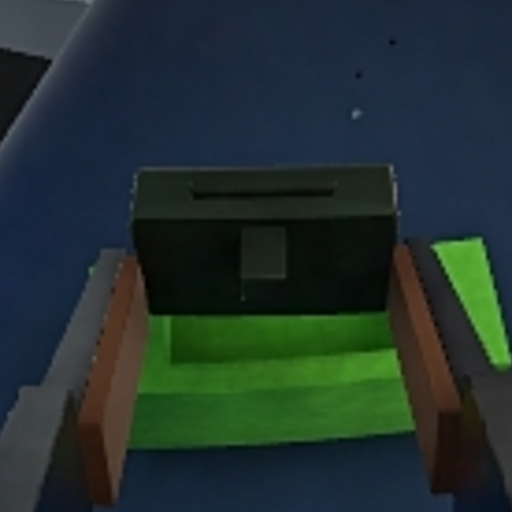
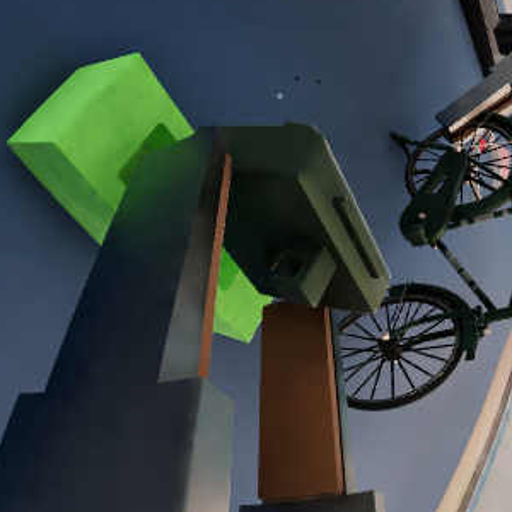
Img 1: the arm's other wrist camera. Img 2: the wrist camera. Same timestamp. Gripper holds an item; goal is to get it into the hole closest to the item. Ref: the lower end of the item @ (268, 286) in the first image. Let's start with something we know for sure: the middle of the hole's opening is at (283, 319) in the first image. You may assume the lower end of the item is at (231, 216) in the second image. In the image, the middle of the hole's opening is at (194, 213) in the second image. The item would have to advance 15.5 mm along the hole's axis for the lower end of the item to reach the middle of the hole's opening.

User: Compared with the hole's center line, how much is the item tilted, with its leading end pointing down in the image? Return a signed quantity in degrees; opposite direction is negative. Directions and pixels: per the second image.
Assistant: 0

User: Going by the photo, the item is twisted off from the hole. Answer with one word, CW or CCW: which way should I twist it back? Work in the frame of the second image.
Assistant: CCW

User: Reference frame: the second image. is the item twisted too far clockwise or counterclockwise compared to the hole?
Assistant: clockwise

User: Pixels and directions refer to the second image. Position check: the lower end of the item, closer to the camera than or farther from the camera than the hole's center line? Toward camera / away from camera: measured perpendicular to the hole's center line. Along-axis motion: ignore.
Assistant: Closer

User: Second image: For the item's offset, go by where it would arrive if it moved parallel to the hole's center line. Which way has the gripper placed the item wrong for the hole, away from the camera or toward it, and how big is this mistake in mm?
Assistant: Toward the camera, 3.0 mm.
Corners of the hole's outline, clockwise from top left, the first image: (164, 287), (396, 271), (409, 347), (163, 365)
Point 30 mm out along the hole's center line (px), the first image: (281, 234)
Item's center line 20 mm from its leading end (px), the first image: (265, 223)
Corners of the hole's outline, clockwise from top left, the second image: (161, 119), (255, 241), (225, 293), (115, 174)
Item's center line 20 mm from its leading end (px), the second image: (306, 224)
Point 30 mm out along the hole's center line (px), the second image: (292, 225)
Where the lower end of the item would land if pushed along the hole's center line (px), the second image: (185, 211)
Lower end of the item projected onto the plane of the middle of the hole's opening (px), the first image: (270, 326)

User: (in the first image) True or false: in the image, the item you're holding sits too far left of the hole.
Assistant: True
